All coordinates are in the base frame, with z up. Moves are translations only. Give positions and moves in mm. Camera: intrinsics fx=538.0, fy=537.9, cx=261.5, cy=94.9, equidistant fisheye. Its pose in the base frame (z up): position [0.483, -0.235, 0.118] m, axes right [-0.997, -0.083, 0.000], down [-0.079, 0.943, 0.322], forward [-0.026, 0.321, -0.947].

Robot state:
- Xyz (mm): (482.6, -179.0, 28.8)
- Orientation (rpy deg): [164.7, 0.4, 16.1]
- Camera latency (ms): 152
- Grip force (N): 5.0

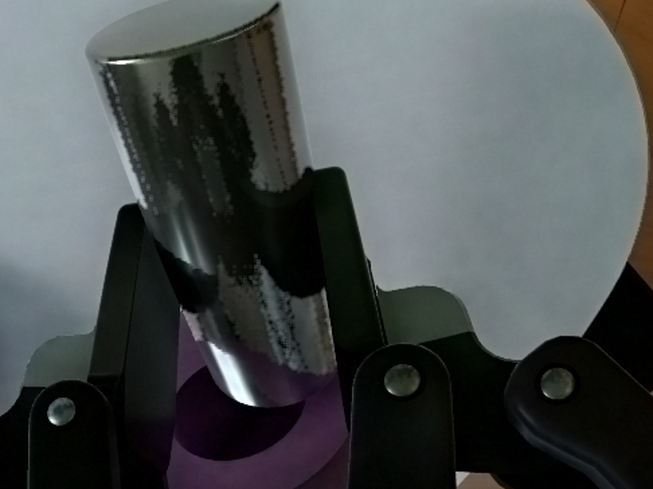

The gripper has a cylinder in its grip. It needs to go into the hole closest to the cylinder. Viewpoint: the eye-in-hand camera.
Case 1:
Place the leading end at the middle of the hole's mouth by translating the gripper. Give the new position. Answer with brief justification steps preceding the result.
Now at (482.6, -179.0, 28.8)
Move by (8.6, 11.4, 7.0)
x: 482.6 + 8.6 = 491.2
y: -179.0 + 11.4 = -167.6
z: 28.8 + 7.0 = 35.8
So: (491.2, -167.6, 35.8)
